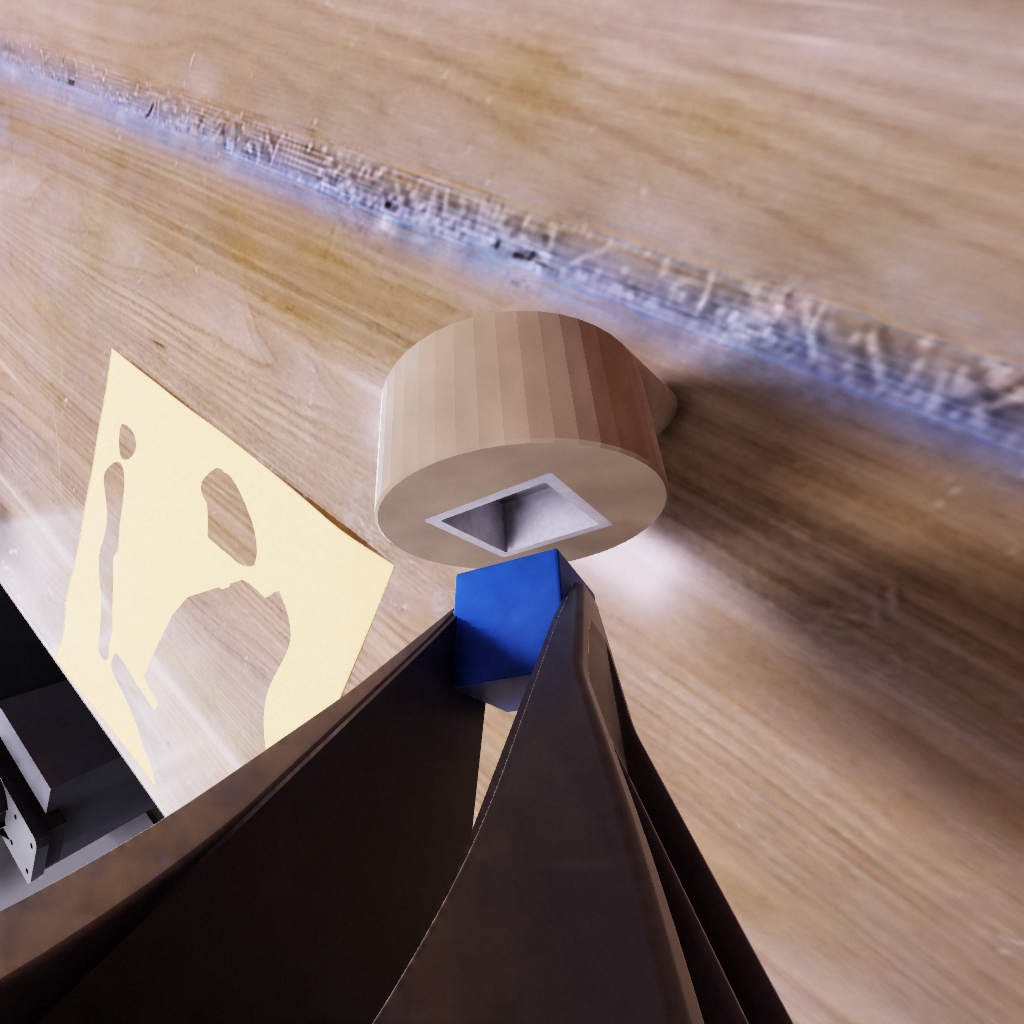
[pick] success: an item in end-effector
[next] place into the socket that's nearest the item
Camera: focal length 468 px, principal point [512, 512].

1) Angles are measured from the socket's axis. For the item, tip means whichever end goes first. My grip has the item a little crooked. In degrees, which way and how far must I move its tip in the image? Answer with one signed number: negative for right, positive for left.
3°
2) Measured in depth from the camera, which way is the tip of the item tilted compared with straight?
Away from the camera
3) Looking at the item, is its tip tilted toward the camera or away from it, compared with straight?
away
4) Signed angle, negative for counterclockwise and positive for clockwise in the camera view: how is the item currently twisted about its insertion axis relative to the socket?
7°
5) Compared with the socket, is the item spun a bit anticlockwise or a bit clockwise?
clockwise
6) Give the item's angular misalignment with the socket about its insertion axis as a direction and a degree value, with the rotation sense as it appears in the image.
clockwise 7 deg
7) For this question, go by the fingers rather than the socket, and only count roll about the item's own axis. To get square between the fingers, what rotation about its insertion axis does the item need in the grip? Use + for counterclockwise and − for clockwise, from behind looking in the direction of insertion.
-3°
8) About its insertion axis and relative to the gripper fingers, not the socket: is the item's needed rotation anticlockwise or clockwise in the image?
clockwise
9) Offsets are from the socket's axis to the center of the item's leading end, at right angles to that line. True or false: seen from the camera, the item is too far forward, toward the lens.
False
